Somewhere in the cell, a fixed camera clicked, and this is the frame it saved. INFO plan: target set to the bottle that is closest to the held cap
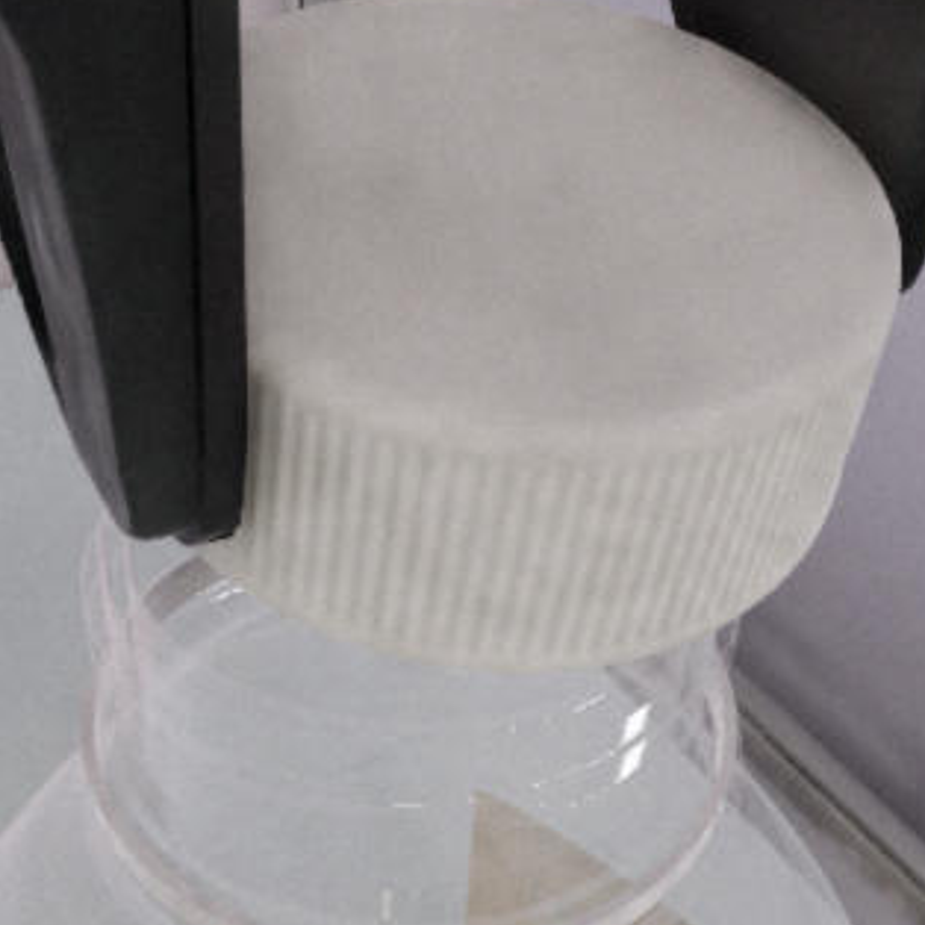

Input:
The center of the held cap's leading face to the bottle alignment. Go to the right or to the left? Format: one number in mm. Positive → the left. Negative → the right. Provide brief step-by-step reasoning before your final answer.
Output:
Bottom at [486, 385], bottle at [414, 511]
Gap along the axis ≈ 6.0 mm
Pushed straight on, it lands at [482, 467]
Its miss has a component of 66.4 px to the right
Scale that way ≈ 16.67 px/mm
Offset = 66.4 / 16.67 = 4.0 mm
Answer: 4.0

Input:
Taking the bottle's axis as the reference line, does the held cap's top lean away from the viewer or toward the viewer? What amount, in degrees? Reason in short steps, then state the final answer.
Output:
If it were straight, the held cap would be seen about 58° from end-on
It's seen about 49° from end-on
Its top leans 58 - 49 = 9° toward the viewer, so its bottom points away from the viewer
Answer: 9° toward

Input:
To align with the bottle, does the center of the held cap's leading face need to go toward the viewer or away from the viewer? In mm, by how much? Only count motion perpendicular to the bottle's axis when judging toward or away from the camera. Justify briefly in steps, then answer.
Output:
Bottom at [486, 385], bottle at [414, 511]
Gap along the axis ≈ 6.0 mm
Pushed straight on, it lands at [482, 467]
Its miss has a component of 45.3 px away from the viewer
Scale that way ≈ 9.86 px/mm
Offset = 45.3 / 9.86 = 4.6 mm
Answer: 4.6 mm toward

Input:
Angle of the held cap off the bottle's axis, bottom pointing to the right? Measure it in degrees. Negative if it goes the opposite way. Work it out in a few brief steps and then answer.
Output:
Bottom at [486, 385]
10 mm back along its center line: [506, 250]
If it were straight, that would be at [491, 234]
The difference has a component of 14.6 px to the right
At about 17.96 px/mm, that's 14.6 / 17.96 = 0.8 mm
Its top leans asin(0.8 / 10) = 5° that way, so its bottom points to the left
Answer: -5
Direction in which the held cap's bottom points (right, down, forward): [-0.02, 0.82, 0.57]
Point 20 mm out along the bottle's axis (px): [418, 203]
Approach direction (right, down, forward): [0.04, 0.90, 0.42]
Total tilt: 10°
